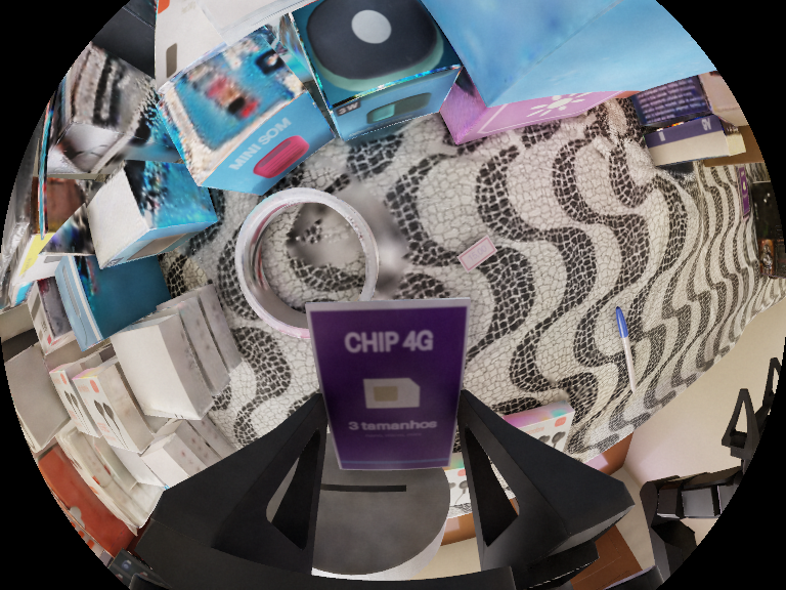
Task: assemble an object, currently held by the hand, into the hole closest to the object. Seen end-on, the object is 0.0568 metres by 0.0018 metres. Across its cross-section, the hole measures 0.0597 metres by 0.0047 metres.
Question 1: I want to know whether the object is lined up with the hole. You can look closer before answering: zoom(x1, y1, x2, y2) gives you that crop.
zoom(270, 260, 560, 550)
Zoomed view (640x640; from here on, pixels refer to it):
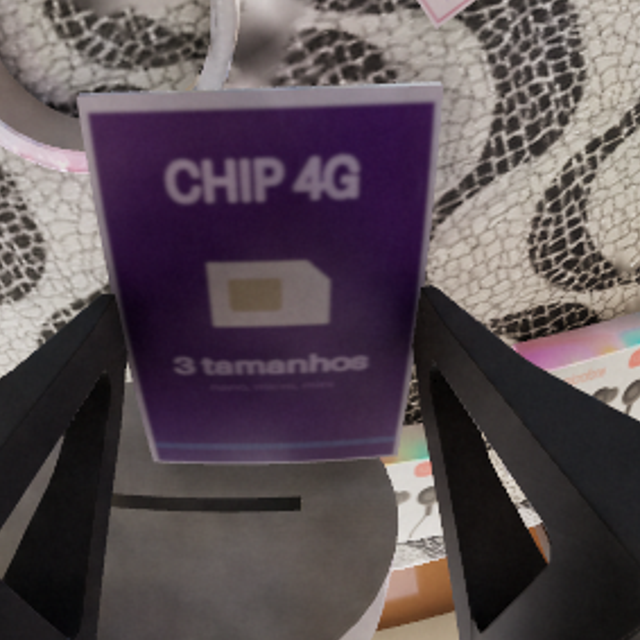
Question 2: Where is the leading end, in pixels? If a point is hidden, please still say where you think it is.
[275, 460]
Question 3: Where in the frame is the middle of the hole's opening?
[182, 504]
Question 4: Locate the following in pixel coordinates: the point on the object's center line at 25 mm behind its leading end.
[272, 393]
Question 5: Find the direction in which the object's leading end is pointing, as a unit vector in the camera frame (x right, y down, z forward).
[0.03, 0.95, 0.31]
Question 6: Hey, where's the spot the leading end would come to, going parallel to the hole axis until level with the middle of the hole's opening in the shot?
[277, 502]
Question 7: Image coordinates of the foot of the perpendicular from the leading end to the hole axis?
[172, 462]
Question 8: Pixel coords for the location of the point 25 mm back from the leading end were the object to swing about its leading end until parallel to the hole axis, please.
[271, 387]
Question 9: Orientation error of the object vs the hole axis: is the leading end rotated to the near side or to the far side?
far side
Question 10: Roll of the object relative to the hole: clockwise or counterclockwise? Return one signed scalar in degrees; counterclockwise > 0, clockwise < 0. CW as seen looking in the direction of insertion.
0
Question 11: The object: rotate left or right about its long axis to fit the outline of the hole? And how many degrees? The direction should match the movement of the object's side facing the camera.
0 degrees
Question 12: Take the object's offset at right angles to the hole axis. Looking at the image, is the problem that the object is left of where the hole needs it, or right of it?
It's right of it.
